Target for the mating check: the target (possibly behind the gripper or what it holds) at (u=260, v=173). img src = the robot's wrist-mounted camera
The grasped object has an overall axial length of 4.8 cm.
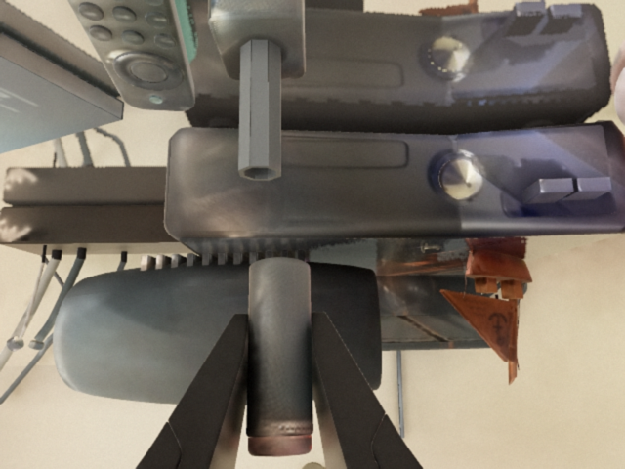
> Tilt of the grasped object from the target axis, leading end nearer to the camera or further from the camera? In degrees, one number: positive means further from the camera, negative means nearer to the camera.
13

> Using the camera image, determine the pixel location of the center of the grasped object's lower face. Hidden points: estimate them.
[279, 268]

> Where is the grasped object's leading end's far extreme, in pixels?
[279, 278]

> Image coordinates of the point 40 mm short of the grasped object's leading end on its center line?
[279, 421]

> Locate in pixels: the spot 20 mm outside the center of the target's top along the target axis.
[259, 240]

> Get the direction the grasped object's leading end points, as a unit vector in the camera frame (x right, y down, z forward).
[-0.03, -0.91, 0.42]

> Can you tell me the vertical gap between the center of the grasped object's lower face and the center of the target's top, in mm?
27.4 mm

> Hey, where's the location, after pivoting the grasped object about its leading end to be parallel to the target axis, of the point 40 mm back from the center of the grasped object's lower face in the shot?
[280, 418]

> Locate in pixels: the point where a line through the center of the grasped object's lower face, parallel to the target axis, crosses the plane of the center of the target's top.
[279, 176]

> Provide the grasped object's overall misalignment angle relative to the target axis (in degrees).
13°
